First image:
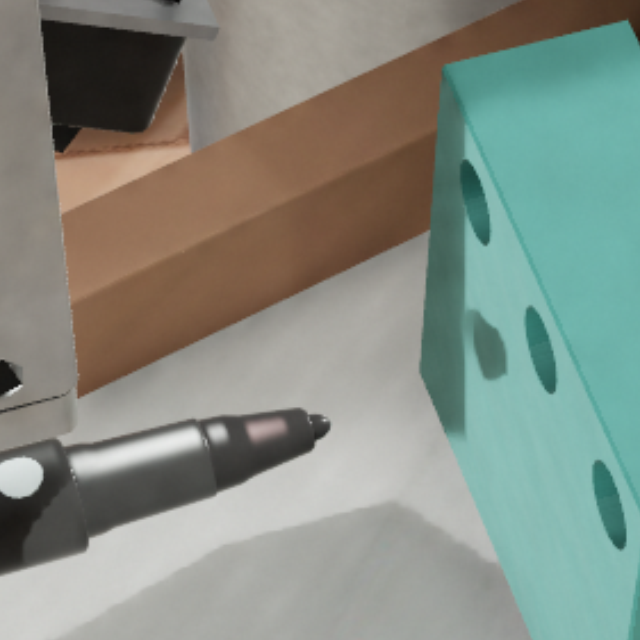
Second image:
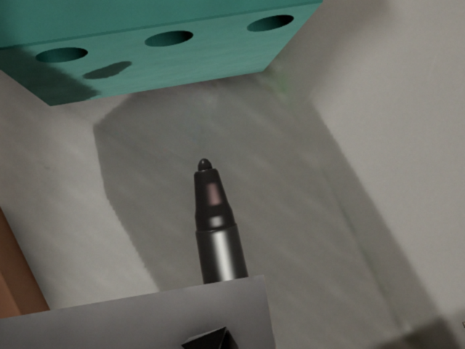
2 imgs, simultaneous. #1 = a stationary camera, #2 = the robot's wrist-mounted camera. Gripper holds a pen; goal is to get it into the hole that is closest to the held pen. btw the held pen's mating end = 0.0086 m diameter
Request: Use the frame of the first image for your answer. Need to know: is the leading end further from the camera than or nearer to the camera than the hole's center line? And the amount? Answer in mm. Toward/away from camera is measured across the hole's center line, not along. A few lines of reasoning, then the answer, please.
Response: The first image: leading end at (330, 422), hole at (540, 350)
The second image: leading end at (203, 158), hole at (168, 39)
Let g be the gap along the axis, d the offset away from the first image's camera, and s the offset downward in the first image
s ≈ 2.3 mm
In the first image it looks 29.3 mm out along the axis: 0.97 g + 0.25 d = 29.3
In the second image it looks 2.8 mm across the axis (right is positive): -0.6 d + 0.8 s = 2.8
Solving: g = 30.6 mm, d = -1.6 mm
So: 1.6 mm nearer
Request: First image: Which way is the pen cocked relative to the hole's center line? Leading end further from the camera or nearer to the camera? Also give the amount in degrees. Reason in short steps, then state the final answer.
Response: If it were straight, the pen would be seen about 78° from end-on
It's seen about 80° from end-on
Its rear end leans 80 - 78 = 2° further from the camera, so its leading end points nearer to the camera
So: 2° nearer
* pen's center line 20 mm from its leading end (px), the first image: (186, 462)
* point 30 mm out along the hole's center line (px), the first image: (328, 405)
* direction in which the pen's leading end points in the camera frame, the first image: [0.95, -0.25, 0.19]
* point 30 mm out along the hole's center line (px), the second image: (191, 157)
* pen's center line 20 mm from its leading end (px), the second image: (218, 237)
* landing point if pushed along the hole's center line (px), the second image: (179, 37)
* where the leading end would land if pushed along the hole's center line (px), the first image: (547, 365)
